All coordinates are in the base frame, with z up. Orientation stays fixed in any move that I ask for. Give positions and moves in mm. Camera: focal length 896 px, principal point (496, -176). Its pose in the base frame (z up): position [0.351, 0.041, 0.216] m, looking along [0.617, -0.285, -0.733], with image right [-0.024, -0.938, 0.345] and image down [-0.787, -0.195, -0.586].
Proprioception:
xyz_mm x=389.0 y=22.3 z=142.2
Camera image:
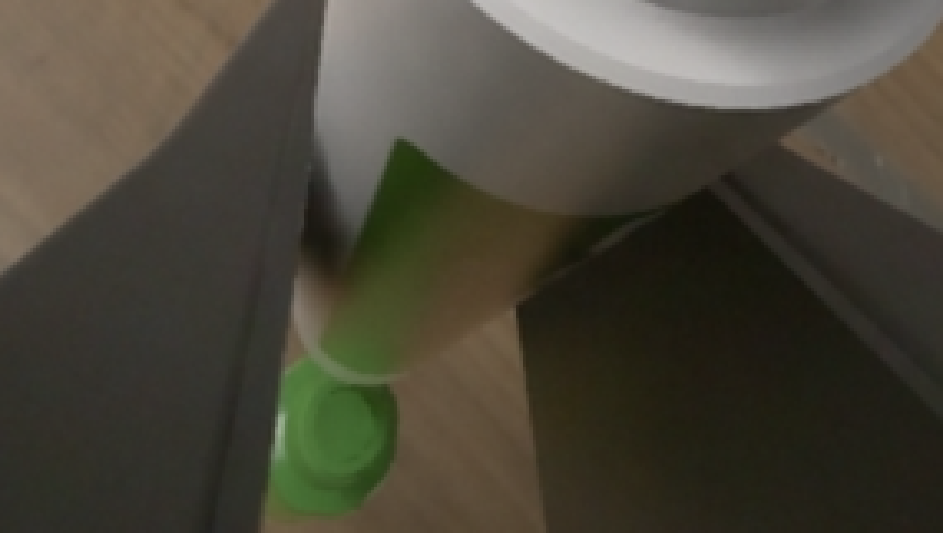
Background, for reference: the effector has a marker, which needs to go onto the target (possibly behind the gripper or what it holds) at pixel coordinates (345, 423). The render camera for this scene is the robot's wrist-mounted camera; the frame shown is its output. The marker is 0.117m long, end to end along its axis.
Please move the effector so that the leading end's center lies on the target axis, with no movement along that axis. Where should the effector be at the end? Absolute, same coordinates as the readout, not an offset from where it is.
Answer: x=378.1 y=21.7 z=142.2
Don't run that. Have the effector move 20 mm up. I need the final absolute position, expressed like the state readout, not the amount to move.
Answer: x=389.0 y=22.3 z=162.2
